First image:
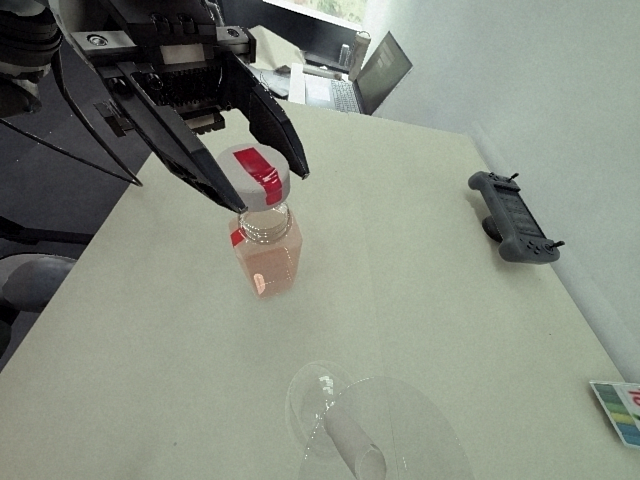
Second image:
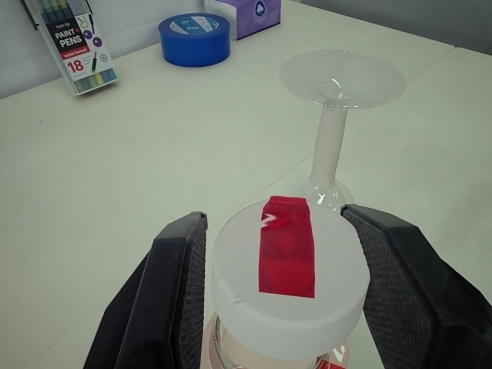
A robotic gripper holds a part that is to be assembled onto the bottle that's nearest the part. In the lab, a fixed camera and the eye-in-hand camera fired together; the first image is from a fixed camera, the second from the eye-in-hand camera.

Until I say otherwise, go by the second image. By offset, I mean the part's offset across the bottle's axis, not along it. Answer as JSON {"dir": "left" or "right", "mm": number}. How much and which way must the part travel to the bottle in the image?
{"dir": "left", "mm": 3}
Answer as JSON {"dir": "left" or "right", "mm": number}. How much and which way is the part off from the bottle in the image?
{"dir": "right", "mm": 3}
